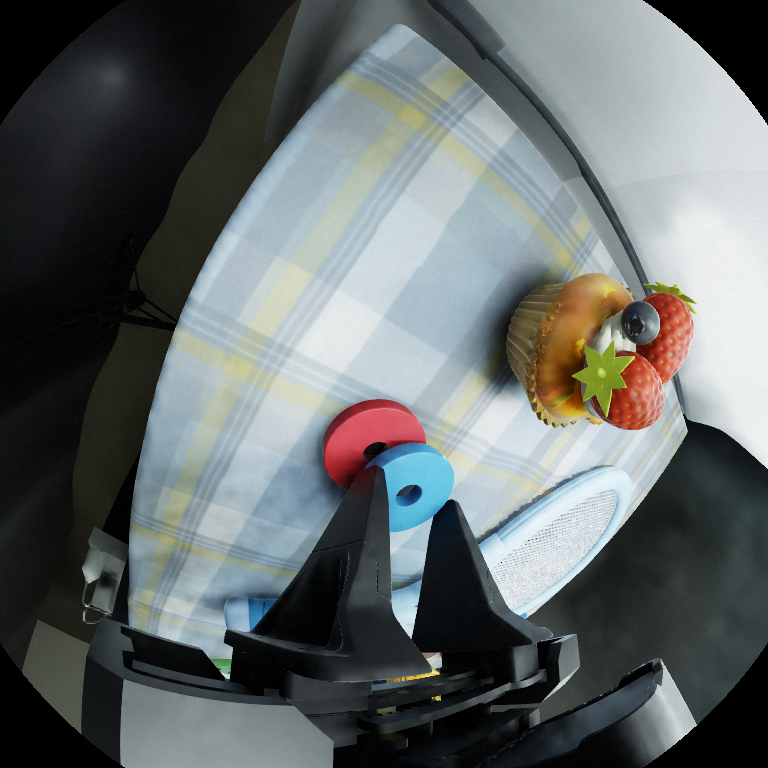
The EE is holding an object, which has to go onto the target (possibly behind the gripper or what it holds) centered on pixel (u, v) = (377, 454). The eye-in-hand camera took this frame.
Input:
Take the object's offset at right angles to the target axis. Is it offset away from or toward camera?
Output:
Away
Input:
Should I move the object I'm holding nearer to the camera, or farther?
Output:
I should move it nearer.
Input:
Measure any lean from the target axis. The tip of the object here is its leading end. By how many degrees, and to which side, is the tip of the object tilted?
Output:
5° to the left
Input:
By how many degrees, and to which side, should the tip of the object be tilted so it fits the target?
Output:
5° to the right
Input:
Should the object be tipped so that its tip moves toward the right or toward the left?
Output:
Its tip should move toward the right.
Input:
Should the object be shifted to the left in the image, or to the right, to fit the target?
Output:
It should be shifted to the left.
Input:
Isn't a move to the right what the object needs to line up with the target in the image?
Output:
No
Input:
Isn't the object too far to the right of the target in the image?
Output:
Yes
